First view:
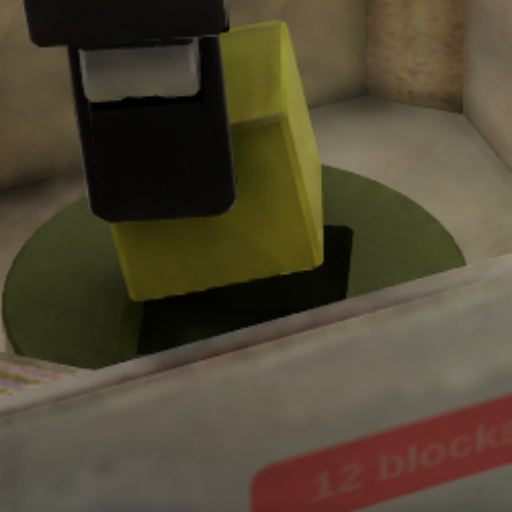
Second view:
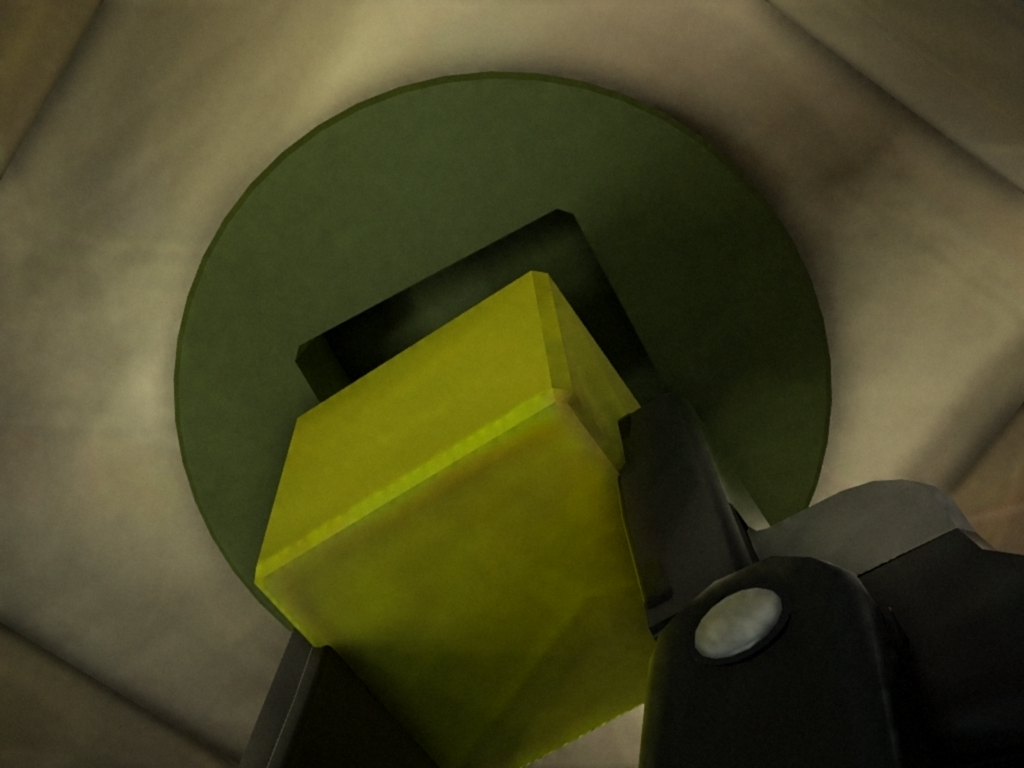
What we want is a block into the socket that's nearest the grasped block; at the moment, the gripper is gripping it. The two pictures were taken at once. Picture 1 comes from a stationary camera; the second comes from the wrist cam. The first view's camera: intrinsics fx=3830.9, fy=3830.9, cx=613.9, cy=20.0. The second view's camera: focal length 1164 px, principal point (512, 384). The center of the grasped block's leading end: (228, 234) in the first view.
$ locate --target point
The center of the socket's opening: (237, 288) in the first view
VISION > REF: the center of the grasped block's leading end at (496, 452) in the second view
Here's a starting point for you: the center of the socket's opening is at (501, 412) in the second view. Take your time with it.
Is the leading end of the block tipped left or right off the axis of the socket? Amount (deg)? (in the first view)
11° right
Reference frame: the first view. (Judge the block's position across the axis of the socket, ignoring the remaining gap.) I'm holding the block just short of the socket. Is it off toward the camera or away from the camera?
It's off away from the camera.
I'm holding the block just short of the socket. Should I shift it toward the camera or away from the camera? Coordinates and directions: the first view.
I should shift it toward the camera.
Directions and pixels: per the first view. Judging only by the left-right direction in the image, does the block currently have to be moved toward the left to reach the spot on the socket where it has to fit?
No
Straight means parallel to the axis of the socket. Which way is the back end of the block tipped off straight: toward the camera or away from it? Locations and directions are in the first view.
The back end is tipped away from the camera.
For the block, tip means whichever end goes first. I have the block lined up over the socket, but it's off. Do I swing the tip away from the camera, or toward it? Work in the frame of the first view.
Away from the camera.
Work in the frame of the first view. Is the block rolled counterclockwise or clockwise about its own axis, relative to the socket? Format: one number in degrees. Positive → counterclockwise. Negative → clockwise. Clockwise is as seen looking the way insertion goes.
5
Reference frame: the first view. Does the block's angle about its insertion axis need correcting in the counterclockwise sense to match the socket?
No.
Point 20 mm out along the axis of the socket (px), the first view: (234, 184)
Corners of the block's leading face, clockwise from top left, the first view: (136, 200), (321, 165), (325, 270), (131, 306)
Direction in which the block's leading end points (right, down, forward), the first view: [0.17, 0.85, 0.50]
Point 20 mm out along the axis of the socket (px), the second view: (498, 469)
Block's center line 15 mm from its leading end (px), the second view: (502, 531)
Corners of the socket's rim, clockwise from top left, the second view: (288, 351), (569, 201), (709, 472), (440, 606)
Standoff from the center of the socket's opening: 10 mm
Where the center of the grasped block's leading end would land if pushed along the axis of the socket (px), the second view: (498, 426)
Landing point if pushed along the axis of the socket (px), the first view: (230, 284)
